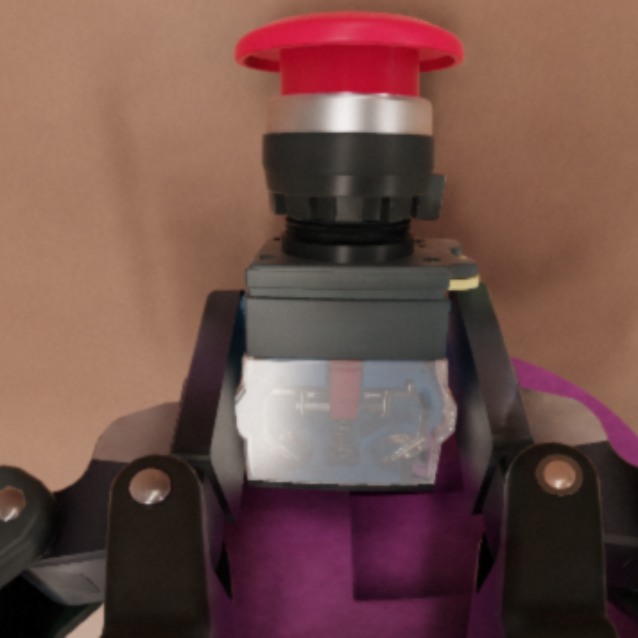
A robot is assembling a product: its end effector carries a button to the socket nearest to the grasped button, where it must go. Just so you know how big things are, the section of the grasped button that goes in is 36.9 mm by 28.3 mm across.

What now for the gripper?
Tilt the button's tail end 8° to the right and 23° toward the viewer, pivoting on its leading end. Turn it 3° anticlockwise, as seen from its tail end. Move the button 2.5 cm to the right and 0.6 cm toward the viewer. Then guide it straight in.
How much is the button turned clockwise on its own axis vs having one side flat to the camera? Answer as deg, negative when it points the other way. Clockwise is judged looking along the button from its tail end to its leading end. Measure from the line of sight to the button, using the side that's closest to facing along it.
-1
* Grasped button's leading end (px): (341, 454)
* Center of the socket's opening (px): (451, 524)
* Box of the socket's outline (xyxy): [348, 454, 561, 601]
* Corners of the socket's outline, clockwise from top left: (348, 464), (527, 454), (561, 579), (353, 601)
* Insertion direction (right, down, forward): [-0.01, 0.87, 0.49]
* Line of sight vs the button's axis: 58°
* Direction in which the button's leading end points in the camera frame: [-0.01, 1.00, 0.09]
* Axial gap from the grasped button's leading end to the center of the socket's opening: 0.7 cm
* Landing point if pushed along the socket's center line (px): (339, 471)
